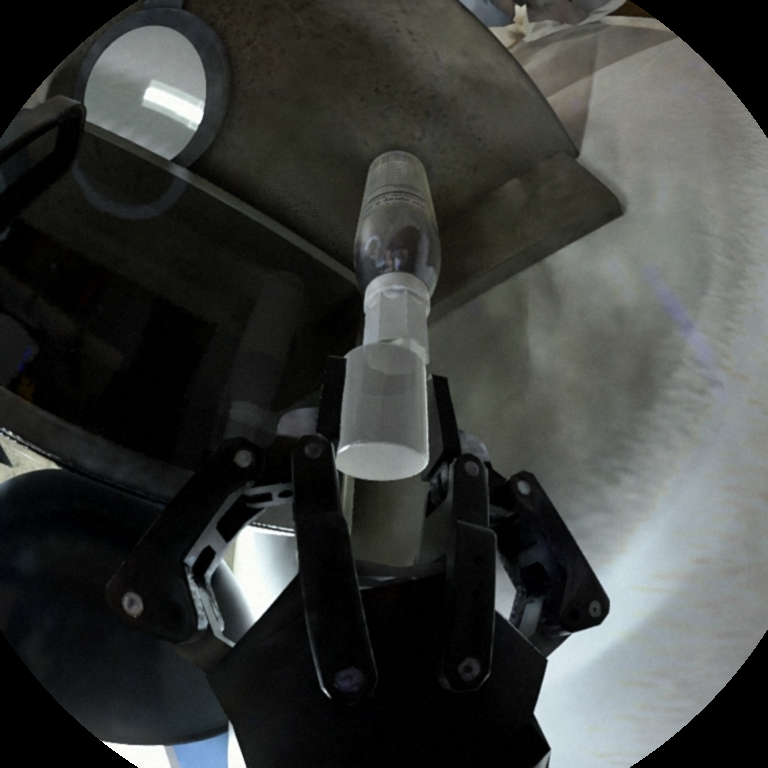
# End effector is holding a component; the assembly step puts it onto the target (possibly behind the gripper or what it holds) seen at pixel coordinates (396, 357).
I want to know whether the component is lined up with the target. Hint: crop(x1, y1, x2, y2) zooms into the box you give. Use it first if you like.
crop(310, 340, 510, 540)
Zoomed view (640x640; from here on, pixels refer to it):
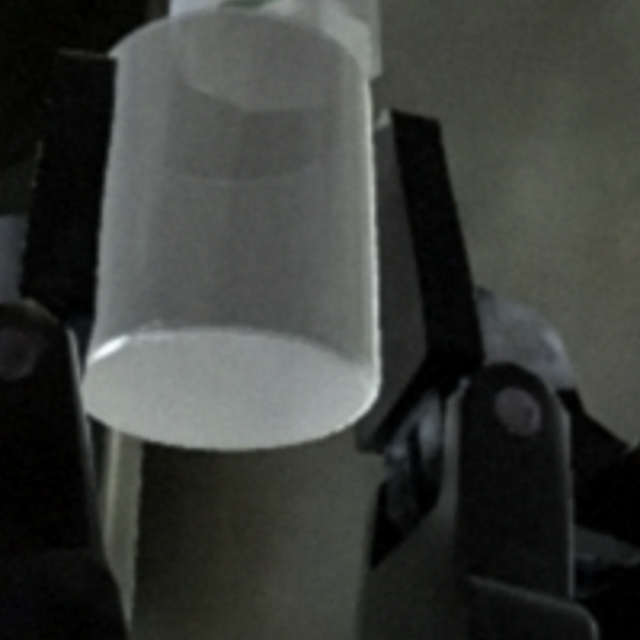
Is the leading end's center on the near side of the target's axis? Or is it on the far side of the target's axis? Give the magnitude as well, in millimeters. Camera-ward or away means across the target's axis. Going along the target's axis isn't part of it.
1.2 mm to the near side
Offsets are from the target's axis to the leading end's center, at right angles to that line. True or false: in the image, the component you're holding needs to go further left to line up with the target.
False
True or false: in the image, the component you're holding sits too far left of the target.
True
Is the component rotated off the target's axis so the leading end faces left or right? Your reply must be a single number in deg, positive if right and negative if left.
-1
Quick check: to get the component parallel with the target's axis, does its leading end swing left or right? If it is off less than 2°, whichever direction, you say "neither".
neither
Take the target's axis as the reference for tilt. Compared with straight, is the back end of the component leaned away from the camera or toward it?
Toward the camera
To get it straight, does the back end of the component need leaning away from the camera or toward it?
Away from the camera
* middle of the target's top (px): (276, 54)
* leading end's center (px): (231, 105)
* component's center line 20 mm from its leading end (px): (228, 236)
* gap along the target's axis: 9.2 mm
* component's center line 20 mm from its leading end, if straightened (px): (226, 245)
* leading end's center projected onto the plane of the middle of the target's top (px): (233, 48)
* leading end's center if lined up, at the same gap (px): (276, 111)
